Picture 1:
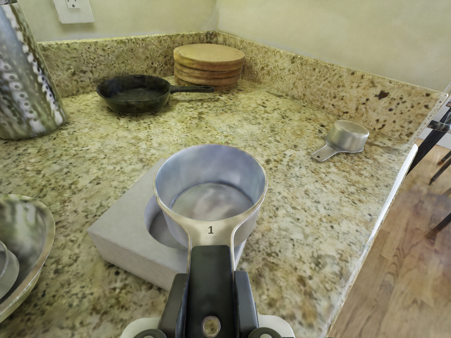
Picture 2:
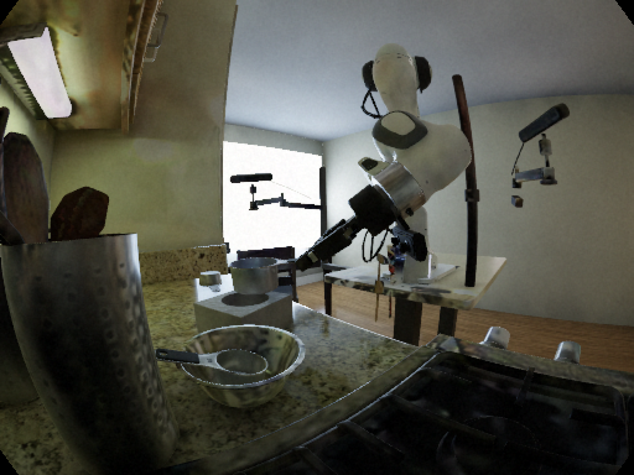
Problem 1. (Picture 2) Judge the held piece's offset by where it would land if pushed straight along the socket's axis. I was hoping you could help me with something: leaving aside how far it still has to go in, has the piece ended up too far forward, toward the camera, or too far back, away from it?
back
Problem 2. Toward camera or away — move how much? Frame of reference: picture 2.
16.7 mm toward the camera.
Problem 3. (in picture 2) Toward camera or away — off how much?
16.7 mm away from the camera.
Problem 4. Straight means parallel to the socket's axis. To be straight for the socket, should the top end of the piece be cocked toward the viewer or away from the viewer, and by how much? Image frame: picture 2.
Away from the viewer, 2.9°
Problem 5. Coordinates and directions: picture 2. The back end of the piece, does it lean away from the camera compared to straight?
No
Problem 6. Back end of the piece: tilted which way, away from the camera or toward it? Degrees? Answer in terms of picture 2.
Toward the camera, 2.9°
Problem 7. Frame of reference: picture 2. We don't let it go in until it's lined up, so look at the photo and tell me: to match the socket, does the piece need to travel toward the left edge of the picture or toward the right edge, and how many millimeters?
Toward the left edge, 20.6 mm
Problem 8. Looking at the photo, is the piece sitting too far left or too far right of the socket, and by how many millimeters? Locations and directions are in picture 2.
Too far right, 20.6 mm
